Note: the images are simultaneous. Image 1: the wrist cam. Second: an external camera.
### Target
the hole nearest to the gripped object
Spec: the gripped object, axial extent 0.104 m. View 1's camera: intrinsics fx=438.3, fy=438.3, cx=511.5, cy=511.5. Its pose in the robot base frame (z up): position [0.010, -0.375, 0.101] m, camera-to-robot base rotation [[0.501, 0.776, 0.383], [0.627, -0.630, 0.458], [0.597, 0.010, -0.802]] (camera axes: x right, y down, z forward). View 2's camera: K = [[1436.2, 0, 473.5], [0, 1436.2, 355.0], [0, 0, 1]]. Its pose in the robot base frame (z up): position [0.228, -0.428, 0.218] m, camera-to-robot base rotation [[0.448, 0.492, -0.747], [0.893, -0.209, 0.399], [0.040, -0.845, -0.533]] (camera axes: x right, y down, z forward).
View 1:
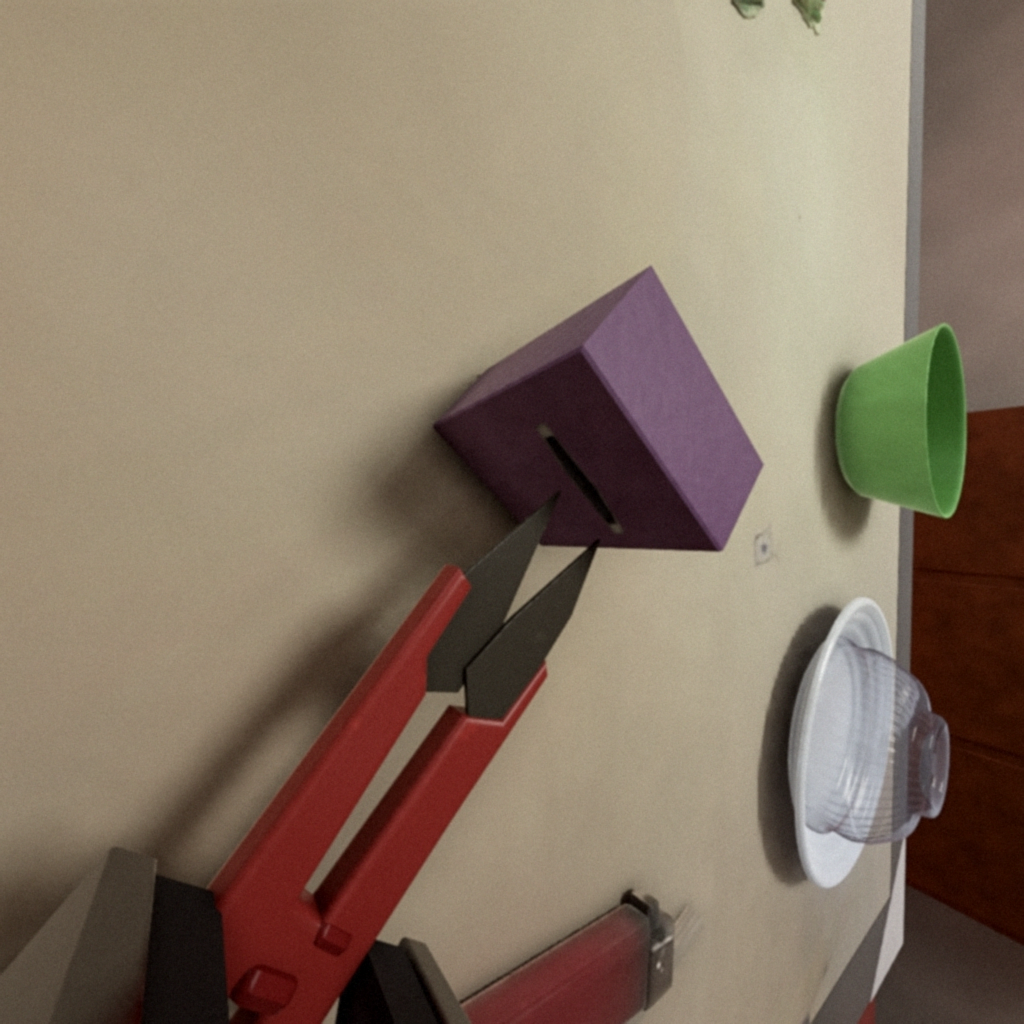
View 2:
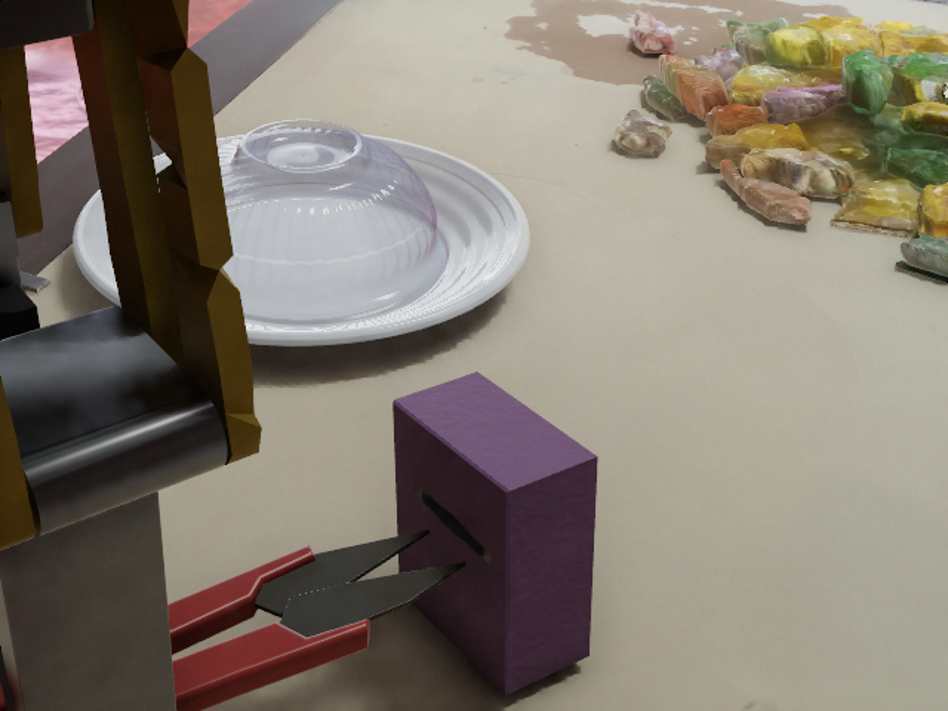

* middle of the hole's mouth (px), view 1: x=583, y=482
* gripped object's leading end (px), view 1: x=580, y=515
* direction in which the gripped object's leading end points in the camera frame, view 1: [0.56, -0.72, 0.41]
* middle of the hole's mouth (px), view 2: x=452, y=522
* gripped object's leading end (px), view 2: x=447, y=547
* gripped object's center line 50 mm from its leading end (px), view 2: x=196, y=645
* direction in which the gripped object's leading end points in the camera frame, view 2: [0.83, -0.27, 0.48]
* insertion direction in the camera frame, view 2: [0.83, -0.27, 0.49]
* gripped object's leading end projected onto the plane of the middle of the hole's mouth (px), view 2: x=464, y=540
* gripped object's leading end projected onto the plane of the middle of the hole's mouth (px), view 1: x=590, y=500

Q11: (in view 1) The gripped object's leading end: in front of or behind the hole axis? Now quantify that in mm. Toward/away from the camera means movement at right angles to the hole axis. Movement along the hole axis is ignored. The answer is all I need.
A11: behind, 3.5 mm

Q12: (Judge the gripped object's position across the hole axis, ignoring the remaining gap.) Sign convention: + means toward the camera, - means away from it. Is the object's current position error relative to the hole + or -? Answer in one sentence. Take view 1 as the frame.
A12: The error is -.

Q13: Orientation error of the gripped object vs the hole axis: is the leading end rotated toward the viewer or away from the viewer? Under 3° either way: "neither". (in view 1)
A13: neither

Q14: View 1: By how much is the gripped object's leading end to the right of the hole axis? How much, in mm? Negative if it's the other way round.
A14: 2.8

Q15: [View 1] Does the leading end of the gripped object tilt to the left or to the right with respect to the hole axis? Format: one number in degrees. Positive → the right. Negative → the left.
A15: 1

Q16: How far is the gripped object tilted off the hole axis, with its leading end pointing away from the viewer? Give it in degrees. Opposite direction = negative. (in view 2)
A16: -1

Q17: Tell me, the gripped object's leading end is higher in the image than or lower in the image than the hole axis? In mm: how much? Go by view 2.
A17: lower, 3.9 mm

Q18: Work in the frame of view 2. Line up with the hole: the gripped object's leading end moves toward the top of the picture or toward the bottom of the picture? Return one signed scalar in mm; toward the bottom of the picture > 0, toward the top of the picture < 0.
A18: -3.9
